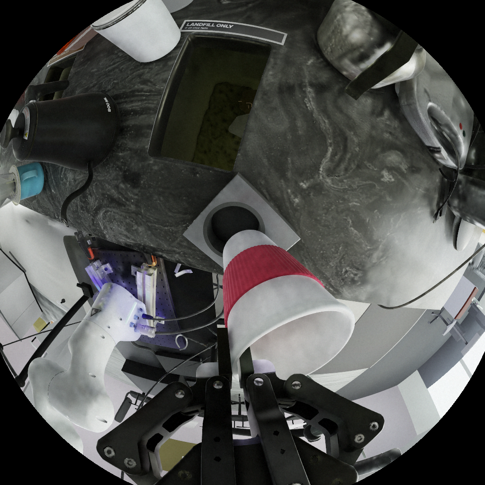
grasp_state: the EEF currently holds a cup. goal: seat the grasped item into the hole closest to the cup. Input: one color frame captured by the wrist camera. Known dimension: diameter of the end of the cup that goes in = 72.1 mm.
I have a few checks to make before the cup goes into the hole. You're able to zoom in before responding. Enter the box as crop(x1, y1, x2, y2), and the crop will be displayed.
crop(140, 170, 390, 420)
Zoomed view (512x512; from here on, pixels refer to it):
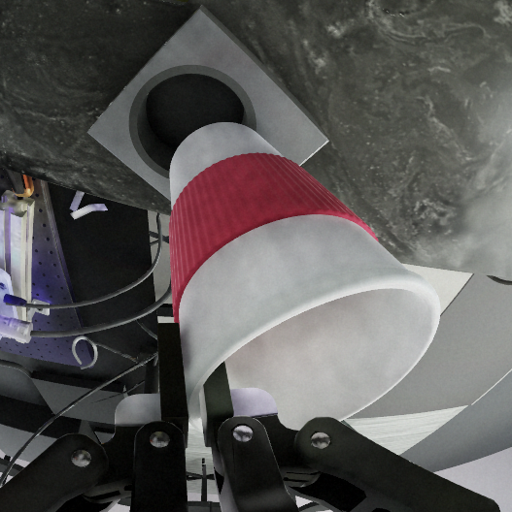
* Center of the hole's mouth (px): (192, 127)
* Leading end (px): (221, 170)
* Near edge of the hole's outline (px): (193, 73)
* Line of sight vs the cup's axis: 28°
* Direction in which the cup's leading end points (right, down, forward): [-0.18, -0.37, 0.91]
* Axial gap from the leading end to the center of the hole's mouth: 11.3 mm
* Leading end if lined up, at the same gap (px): (191, 134)
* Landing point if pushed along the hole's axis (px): (221, 163)
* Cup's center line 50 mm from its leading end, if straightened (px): (223, 214)

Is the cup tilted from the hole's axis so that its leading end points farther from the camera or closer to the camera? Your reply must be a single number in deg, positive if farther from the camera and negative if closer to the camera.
3

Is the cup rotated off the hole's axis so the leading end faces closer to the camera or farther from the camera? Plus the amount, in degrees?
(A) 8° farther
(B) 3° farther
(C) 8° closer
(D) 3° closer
B

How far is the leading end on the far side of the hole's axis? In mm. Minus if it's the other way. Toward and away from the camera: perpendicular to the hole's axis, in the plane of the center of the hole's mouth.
24.9

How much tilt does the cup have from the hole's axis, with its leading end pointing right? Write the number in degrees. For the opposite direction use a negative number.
-11
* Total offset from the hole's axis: 32.2 mm
